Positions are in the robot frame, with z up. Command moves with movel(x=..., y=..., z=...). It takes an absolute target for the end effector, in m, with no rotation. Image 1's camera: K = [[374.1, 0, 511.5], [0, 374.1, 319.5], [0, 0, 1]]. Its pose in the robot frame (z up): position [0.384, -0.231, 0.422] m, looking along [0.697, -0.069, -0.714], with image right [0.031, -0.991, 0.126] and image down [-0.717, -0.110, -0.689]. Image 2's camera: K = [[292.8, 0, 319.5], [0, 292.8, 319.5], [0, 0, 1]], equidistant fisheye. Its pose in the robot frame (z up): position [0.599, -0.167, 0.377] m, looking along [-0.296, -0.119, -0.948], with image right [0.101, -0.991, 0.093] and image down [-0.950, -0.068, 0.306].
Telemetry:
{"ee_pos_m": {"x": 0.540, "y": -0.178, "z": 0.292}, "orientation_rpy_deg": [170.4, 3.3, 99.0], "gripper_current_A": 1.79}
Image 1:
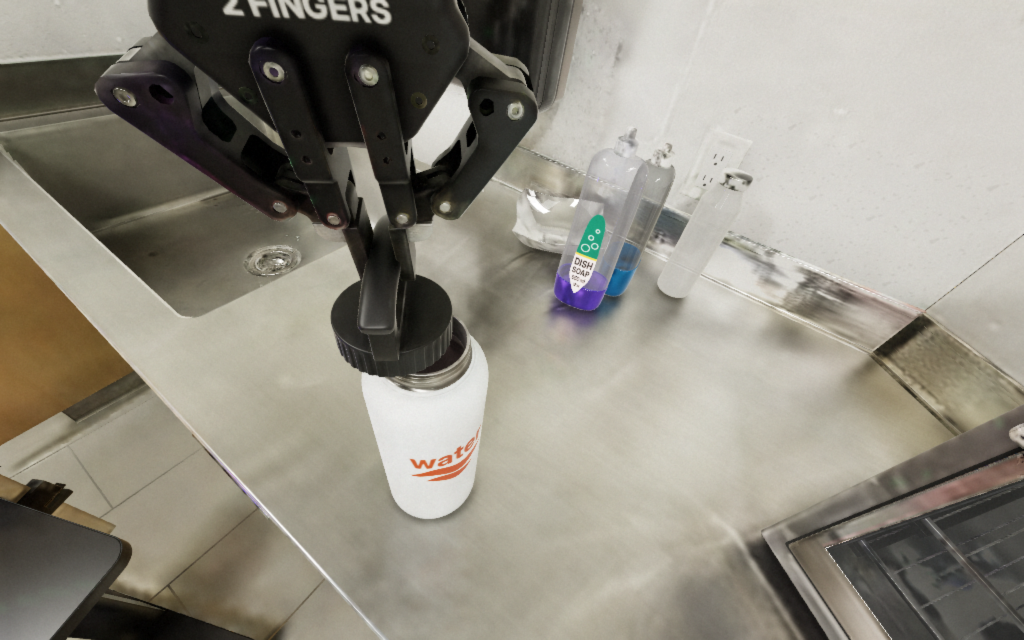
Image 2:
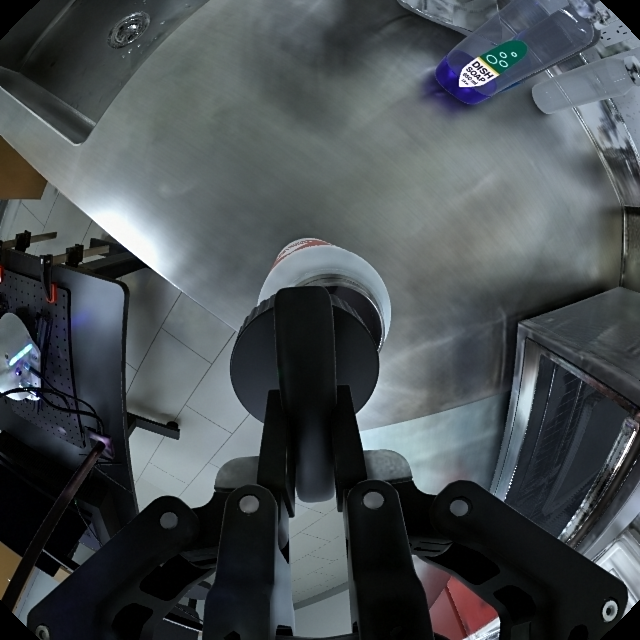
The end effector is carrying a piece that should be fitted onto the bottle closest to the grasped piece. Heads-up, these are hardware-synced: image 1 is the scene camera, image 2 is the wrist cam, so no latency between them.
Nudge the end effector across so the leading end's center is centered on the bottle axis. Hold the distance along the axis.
movel(x=0.547, y=-0.194, z=0.292)
